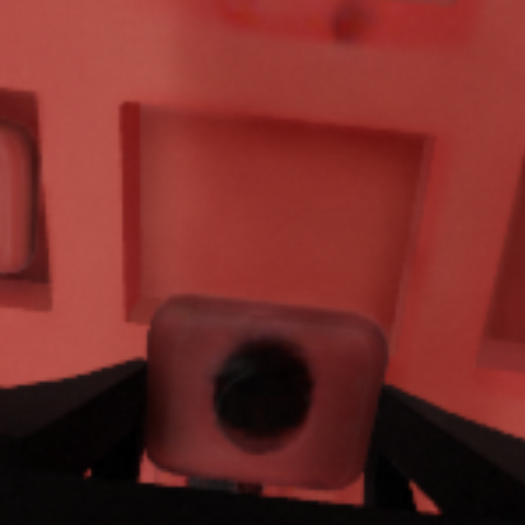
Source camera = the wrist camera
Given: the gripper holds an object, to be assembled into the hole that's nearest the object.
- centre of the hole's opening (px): [267, 236]
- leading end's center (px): [261, 386]
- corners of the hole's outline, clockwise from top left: [120, 99], [441, 134], [397, 357], [122, 321]
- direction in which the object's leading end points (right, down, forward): [0.05, -0.51, 0.86]
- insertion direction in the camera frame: [0.14, -0.55, 0.82]
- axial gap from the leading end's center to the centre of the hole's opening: 3.51 cm
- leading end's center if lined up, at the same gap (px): [243, 312]
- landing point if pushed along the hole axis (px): [281, 301]
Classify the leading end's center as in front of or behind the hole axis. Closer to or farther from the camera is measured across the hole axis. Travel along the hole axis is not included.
behind
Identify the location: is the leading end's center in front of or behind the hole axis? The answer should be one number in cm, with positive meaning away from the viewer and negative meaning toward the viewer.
1.35
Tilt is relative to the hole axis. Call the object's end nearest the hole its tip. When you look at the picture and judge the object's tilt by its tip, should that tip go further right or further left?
The tip should go further right.
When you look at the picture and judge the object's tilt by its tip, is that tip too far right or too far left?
The tip is too far left.
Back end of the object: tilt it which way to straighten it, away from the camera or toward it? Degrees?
Away from the camera, 4°
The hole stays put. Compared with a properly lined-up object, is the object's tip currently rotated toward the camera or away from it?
The tip is rotated 4° away from the camera.
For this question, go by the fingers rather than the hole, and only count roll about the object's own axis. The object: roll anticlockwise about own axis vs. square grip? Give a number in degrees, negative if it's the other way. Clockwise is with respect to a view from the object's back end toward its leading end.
0
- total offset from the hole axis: 1.49 cm
